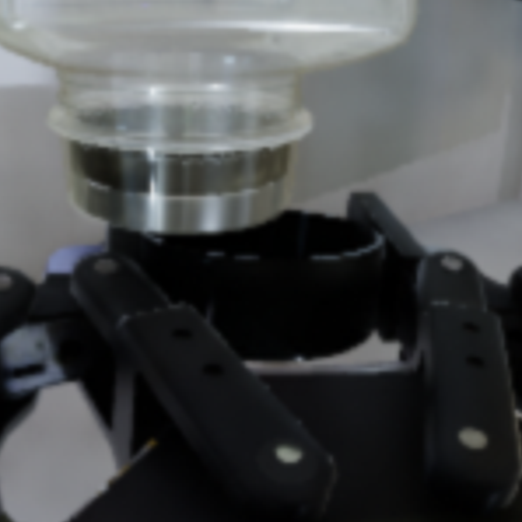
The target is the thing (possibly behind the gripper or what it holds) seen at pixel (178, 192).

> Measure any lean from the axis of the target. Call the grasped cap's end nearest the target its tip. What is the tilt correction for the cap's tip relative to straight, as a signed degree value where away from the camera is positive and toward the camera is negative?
-10°
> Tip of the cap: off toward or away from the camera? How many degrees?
Away, 10°
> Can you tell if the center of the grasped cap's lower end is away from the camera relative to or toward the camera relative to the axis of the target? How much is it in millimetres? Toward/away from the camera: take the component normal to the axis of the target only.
Can't tell exactly from this view: somewhere between 8.0 mm toward and 2.0 mm away. A closer look or another angle would help.
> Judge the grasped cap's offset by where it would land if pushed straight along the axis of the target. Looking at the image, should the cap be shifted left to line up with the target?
Yes
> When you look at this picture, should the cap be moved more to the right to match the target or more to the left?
left
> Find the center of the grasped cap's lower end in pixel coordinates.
(261,228)
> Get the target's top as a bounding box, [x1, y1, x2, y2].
[66, 161, 290, 235]
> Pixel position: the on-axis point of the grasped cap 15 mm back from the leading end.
(256,294)
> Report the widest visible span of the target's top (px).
224
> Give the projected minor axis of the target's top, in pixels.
73
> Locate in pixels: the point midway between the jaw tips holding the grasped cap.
(241,216)
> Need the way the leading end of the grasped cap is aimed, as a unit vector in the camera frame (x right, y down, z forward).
[0.01, -0.99, -0.16]
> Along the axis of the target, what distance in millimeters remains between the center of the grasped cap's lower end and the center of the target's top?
7.2 mm
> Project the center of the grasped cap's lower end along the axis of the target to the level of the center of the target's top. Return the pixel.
(263,197)
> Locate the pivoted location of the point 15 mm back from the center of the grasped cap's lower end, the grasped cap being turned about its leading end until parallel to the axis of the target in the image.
(256,290)
